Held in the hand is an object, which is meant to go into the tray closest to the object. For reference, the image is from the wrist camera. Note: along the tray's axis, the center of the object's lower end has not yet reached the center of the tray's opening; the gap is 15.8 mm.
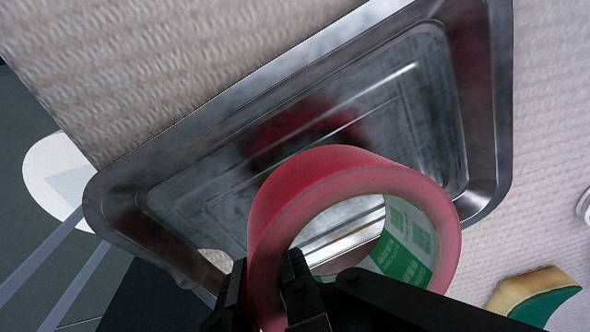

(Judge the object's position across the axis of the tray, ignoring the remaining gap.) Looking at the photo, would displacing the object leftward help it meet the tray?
No

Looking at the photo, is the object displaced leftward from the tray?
Yes

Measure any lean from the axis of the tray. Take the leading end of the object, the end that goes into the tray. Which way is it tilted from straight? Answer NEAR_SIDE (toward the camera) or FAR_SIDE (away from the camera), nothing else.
FAR_SIDE

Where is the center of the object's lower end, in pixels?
(330, 224)

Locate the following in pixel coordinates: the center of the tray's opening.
(325, 205)

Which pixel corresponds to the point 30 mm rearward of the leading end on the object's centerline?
(350, 254)

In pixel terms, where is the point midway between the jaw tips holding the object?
(266, 273)

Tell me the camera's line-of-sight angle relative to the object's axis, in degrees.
35°

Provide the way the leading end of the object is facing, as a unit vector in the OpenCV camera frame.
[-0.19, -0.26, 0.95]

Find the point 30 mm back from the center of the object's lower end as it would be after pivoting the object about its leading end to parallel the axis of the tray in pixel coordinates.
(345, 266)

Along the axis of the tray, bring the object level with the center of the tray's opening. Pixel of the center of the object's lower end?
(323, 207)
